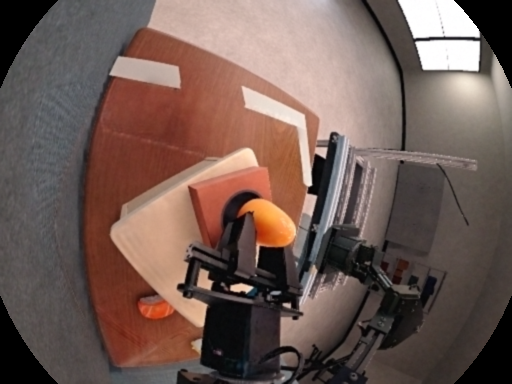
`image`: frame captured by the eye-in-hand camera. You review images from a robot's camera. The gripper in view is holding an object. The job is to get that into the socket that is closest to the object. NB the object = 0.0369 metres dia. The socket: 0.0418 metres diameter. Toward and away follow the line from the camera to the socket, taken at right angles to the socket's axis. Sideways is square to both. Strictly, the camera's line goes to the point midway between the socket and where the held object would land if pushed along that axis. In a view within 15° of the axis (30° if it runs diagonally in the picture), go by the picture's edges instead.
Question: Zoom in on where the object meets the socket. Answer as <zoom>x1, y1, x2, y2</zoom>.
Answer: <zoom>210, 150, 330, 270</zoom>
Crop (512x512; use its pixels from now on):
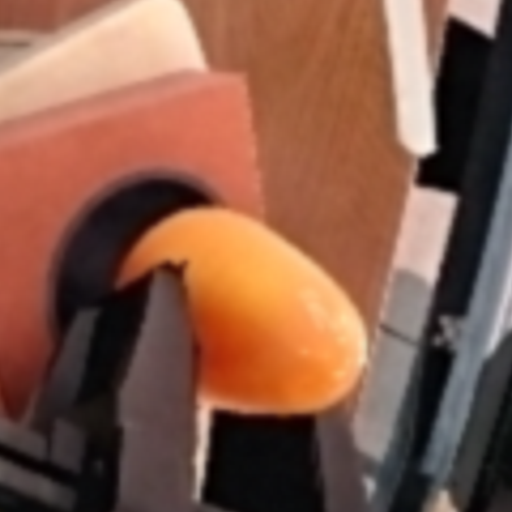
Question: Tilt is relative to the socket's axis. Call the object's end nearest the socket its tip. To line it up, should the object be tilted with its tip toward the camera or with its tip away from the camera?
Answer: Tilt it 8.9° with its tip toward the camera.
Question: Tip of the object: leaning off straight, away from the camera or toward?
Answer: Away
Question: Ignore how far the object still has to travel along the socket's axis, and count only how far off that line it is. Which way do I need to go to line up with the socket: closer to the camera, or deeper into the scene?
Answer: Closer to the camera.
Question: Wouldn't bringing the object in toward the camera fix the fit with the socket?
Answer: Yes
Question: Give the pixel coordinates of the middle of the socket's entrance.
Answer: [150, 285]
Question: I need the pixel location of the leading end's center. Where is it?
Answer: [196, 300]
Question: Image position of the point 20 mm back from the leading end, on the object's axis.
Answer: [253, 326]
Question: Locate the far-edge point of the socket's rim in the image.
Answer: [222, 318]
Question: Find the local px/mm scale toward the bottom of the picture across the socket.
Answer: 5.2
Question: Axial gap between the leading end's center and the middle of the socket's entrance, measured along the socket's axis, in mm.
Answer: 6.2 mm
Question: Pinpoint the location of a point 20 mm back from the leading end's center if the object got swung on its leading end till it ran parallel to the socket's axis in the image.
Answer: [265, 332]
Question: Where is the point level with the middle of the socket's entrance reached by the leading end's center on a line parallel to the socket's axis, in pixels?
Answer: [178, 292]
